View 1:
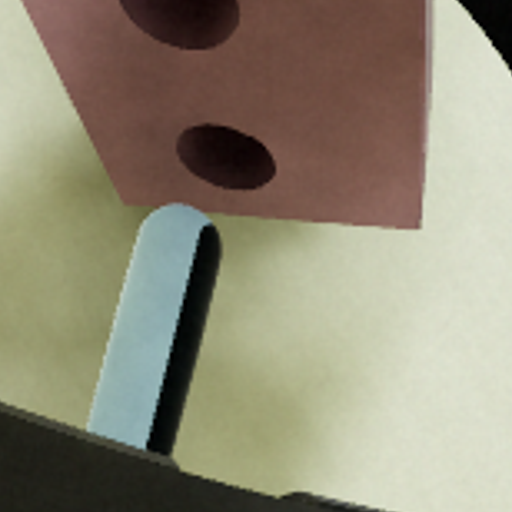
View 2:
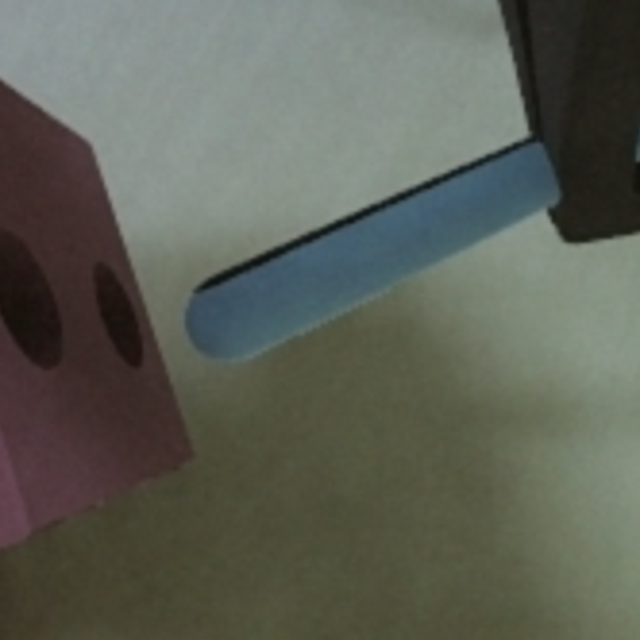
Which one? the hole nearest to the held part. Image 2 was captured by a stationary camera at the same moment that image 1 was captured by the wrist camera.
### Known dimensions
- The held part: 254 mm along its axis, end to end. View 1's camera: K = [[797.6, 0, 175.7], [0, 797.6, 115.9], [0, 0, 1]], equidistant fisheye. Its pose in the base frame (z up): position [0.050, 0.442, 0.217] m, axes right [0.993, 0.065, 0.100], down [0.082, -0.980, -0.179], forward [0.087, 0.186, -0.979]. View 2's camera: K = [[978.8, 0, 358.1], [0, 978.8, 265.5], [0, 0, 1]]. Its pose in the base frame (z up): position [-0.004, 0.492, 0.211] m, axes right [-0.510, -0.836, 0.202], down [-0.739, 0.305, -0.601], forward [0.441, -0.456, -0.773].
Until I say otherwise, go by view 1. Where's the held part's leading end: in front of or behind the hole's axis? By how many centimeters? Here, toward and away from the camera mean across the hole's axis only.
Behind, 0.7 cm
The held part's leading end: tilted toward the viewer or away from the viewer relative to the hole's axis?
Away
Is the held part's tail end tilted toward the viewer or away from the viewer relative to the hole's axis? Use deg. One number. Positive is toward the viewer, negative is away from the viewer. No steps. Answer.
9
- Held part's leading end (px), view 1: (187, 215)
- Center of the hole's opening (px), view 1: (225, 159)
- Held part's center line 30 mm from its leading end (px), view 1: (141, 378)
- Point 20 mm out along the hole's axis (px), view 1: (195, 269)
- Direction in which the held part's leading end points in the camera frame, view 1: [0.22, -0.68, 0.69]
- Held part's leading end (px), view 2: (191, 336)
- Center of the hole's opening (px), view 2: (119, 315)
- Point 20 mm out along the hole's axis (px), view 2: (251, 267)
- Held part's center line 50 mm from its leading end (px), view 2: (505, 195)
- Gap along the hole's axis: 0.8 cm
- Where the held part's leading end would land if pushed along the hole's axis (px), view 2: (142, 354)
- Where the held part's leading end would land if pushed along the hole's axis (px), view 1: (198, 177)
